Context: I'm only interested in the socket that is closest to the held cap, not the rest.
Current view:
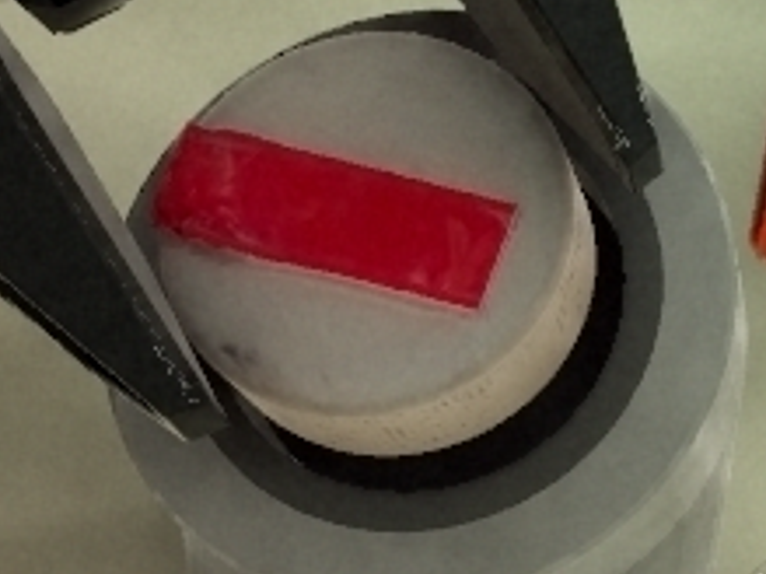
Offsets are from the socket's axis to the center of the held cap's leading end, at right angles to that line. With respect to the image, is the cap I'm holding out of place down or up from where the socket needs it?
up
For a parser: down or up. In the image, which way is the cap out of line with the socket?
up
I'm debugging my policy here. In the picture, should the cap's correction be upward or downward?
Downward
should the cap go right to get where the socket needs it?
yes
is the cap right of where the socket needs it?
no
